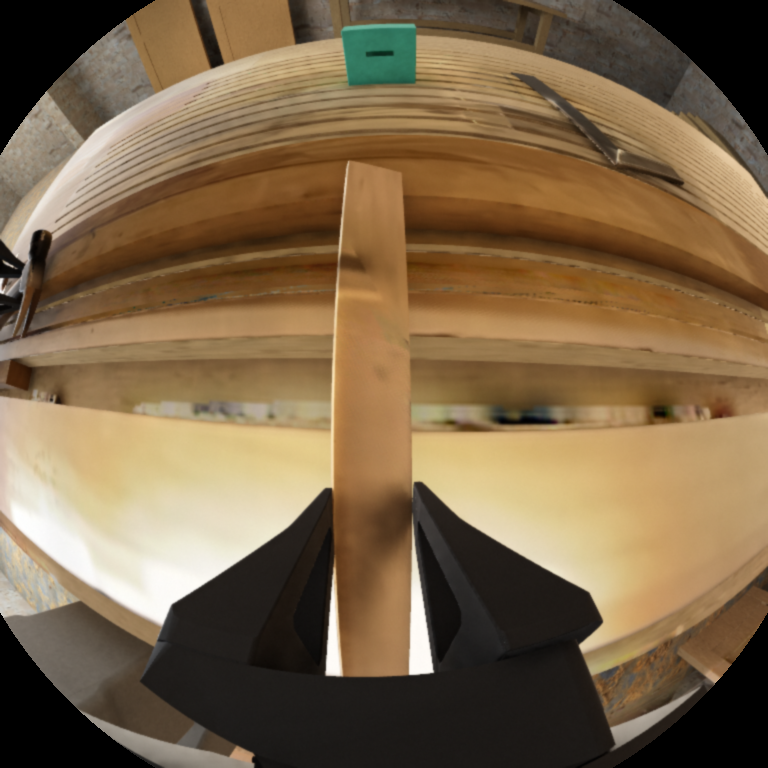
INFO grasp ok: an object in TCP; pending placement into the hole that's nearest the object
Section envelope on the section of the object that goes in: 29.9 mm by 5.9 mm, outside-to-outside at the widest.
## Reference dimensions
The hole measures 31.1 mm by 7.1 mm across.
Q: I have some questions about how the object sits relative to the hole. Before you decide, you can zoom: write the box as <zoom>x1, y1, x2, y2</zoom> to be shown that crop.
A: <zoom>210, 0, 630, 420</zoom>
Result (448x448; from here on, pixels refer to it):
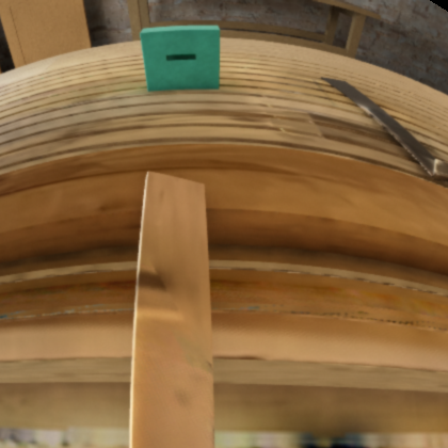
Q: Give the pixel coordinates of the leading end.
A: [175, 180]
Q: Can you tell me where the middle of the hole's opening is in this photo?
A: [181, 57]
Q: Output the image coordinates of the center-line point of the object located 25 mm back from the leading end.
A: [174, 212]
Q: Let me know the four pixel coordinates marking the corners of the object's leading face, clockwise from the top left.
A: [148, 170], [204, 183], [200, 190], [145, 178]
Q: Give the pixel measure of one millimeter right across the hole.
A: 1.0
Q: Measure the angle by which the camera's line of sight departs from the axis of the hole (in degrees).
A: 15
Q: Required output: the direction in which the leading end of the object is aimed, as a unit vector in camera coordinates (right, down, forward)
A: [-0.01, -0.98, 0.19]
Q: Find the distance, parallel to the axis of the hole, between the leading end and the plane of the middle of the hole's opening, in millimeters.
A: Can't tell exactly when looking along the axis: about 235 to 278 mm. A side view would settle it.
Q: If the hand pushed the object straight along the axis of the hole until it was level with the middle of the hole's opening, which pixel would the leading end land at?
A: [182, 57]
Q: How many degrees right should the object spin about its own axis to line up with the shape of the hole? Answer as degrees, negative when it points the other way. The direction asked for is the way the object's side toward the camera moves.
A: -20
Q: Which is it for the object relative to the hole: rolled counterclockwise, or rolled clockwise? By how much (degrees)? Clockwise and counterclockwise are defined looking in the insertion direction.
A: 20° clockwise
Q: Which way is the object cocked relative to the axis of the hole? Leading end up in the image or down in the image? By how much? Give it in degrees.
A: 3° up
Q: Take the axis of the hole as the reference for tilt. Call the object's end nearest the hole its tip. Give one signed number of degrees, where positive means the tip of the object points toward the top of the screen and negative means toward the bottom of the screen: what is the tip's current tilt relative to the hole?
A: 3
